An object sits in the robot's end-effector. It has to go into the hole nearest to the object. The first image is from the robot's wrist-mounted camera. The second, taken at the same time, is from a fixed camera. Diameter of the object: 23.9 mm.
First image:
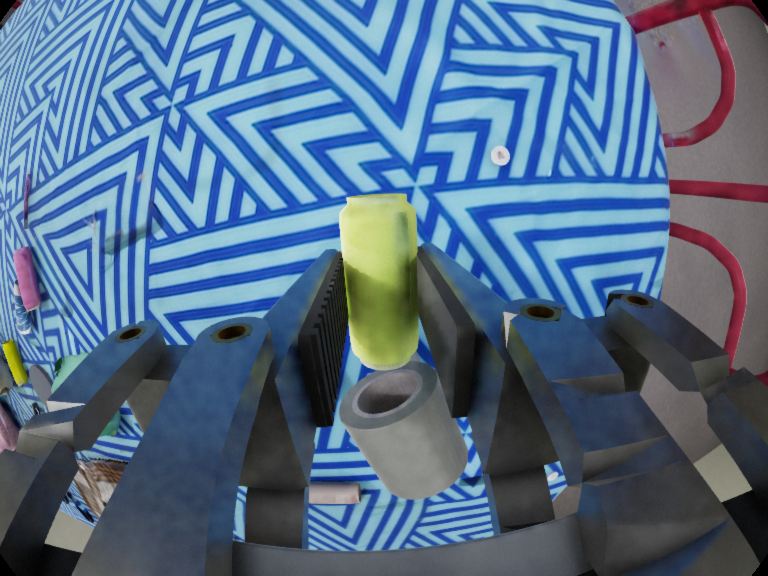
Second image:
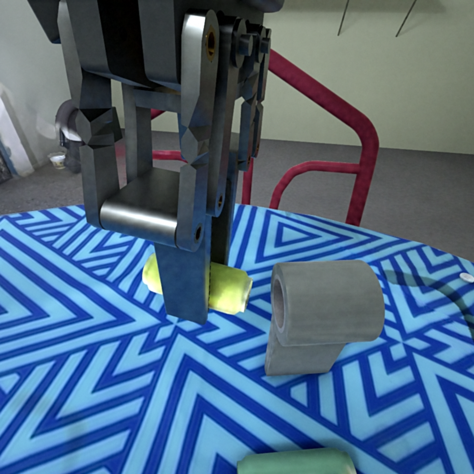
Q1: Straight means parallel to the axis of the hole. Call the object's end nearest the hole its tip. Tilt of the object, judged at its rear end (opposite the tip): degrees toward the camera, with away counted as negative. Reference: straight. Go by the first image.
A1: 8°
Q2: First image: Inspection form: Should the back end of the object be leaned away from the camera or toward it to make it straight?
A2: The back end should be leaned 8° away from the camera.
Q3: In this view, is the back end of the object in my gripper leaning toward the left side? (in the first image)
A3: No
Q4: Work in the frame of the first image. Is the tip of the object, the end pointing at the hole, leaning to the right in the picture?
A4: No
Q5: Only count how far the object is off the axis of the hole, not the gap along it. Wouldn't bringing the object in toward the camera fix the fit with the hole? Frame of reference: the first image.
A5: No
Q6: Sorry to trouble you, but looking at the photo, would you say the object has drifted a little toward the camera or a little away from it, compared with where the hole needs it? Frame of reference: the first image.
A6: toward
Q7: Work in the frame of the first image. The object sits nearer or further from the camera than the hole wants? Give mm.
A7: Nearer, 1.6 mm.
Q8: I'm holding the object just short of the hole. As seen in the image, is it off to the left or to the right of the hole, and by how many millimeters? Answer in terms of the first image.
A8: To the right, 5.5 mm
